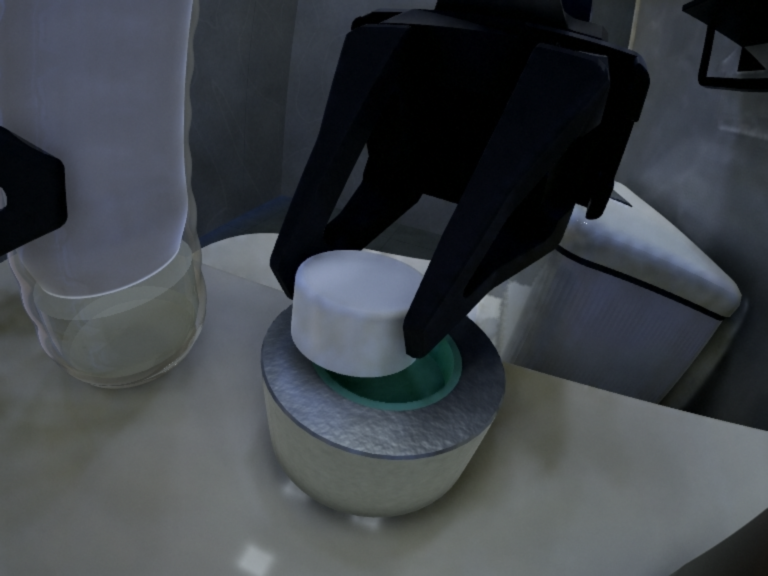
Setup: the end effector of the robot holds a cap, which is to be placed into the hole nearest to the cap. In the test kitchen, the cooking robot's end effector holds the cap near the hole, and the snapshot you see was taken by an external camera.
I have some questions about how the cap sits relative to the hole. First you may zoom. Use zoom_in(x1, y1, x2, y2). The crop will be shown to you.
zoom_in(210, 160, 530, 480)
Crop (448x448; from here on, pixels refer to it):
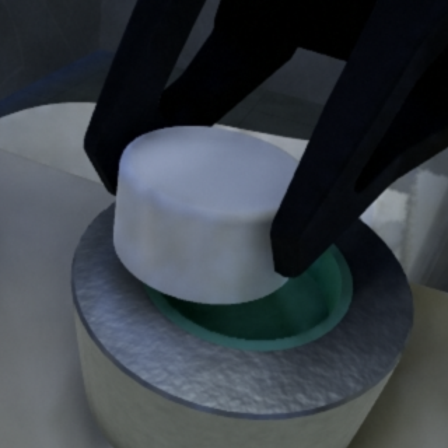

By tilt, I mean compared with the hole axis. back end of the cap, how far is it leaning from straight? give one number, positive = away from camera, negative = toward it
+5°
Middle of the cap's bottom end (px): (205, 242)
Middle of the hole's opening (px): (248, 265)
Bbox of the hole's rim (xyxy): [151, 208, 341, 340]
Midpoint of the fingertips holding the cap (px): (182, 213)
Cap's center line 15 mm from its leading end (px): (219, 162)
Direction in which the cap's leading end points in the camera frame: [-0.18, 0.87, 0.46]
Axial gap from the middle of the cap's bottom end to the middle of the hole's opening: 3 mm
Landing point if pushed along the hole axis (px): (203, 257)
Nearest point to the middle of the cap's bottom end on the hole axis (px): (251, 250)
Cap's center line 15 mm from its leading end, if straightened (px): (215, 165)
